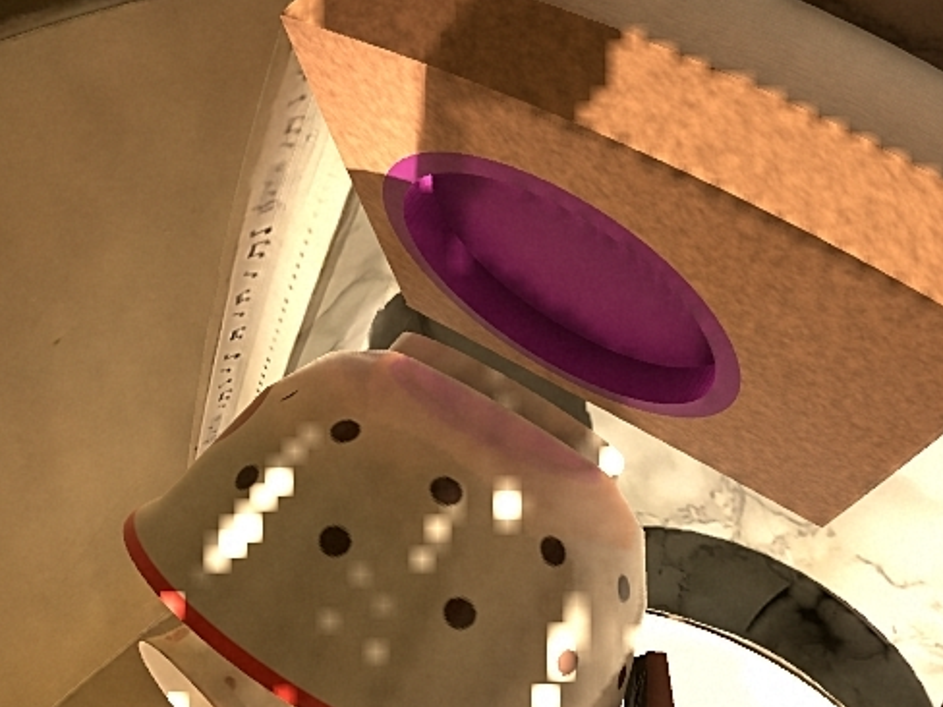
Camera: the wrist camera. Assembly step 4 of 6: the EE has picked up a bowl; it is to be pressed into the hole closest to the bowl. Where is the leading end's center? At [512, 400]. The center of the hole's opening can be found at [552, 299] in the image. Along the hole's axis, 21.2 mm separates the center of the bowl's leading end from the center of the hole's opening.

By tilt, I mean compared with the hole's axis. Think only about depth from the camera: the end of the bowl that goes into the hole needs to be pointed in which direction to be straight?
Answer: Away from the camera
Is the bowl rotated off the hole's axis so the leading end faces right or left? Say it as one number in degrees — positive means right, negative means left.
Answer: -2
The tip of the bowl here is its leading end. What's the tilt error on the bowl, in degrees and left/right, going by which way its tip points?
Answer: 2° left
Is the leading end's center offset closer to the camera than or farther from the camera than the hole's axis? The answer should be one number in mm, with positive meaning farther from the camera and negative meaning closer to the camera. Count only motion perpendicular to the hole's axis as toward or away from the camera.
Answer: 6.6
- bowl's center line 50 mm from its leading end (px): [395, 607]
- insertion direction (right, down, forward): [0.49, -0.84, 0.25]
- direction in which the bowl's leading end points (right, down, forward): [0.49, -0.87, 0.11]
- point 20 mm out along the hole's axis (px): [501, 376]
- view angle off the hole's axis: 68°
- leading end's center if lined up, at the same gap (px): [498, 381]
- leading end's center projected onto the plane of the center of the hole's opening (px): [563, 320]
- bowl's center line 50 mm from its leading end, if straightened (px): [385, 605]
